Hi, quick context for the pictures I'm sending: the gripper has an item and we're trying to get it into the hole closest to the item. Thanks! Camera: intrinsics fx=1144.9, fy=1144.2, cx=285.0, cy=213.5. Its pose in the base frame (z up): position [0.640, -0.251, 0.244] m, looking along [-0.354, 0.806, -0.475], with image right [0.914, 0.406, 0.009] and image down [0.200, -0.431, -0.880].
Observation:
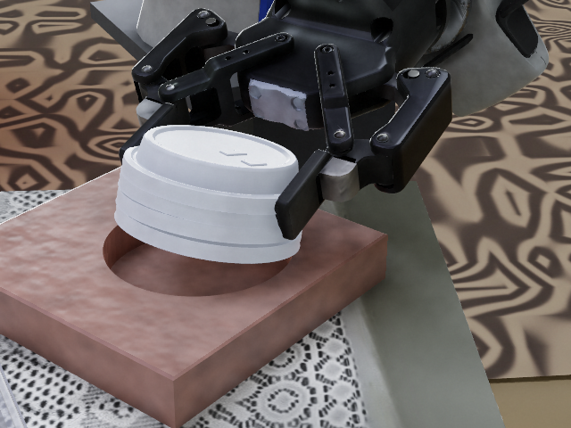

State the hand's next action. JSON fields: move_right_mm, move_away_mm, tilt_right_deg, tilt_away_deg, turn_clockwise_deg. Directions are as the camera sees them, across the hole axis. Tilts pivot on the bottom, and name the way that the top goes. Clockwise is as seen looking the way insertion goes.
{"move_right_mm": -4.1, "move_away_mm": 5.4, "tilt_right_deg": -11, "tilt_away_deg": -12, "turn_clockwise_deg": 0}
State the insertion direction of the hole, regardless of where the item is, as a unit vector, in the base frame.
[0.00, 0.00, -1.00]
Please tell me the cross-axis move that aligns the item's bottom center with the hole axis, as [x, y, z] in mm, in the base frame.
[-6.1, 2.8, 0.0]
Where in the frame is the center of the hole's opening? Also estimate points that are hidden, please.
(199, 245)
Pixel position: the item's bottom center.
(207, 230)
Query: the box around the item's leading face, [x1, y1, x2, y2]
[114, 201, 299, 263]
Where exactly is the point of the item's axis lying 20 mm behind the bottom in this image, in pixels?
(215, 187)
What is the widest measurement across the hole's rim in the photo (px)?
191
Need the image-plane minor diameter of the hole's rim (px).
95
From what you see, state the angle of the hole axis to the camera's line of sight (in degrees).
60.1
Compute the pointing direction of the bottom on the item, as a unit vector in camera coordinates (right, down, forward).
[-0.18, 0.95, 0.27]
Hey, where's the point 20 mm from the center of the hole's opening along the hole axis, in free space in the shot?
(197, 205)
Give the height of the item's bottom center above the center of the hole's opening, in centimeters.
1.05
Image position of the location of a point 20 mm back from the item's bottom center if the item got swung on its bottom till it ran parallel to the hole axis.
(206, 189)
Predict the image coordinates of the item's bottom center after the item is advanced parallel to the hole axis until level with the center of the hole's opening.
(208, 250)
